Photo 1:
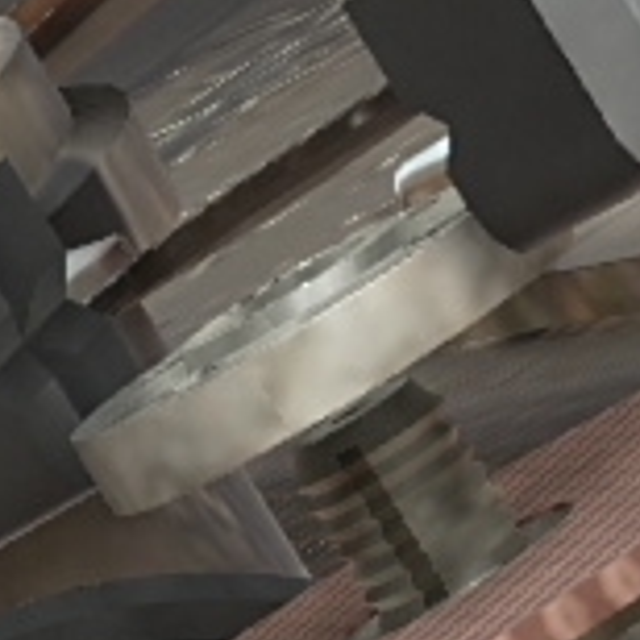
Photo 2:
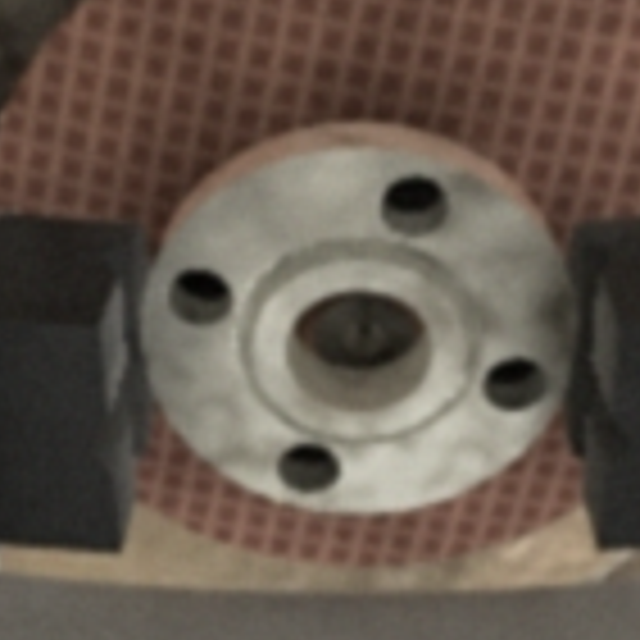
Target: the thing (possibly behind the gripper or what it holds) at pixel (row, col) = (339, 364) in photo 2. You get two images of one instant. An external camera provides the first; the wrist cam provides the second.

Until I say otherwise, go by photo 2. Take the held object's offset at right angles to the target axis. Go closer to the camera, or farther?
Farther.

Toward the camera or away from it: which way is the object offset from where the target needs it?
Toward

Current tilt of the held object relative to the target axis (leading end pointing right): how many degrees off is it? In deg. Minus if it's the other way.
0

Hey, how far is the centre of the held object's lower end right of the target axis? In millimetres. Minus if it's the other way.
-0.4

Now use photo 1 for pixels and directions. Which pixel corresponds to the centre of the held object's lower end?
(345, 374)

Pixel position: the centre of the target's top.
(350, 412)

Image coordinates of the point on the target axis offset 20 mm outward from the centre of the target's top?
(160, 106)

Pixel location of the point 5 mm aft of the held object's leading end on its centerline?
(298, 298)

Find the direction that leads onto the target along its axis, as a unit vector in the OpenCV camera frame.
[0.53, 0.84, 0.09]

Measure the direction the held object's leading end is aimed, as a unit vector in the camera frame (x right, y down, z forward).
[0.53, 0.85, 0.08]

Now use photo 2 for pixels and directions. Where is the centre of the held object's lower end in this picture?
(358, 311)

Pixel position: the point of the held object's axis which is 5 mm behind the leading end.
(359, 345)

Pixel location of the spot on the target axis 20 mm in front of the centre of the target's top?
(366, 497)

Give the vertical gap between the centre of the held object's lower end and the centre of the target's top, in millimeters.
1.6

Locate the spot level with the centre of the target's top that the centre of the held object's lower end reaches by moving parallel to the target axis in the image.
(358, 301)

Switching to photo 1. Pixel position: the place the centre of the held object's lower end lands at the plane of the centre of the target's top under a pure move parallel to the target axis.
(360, 399)
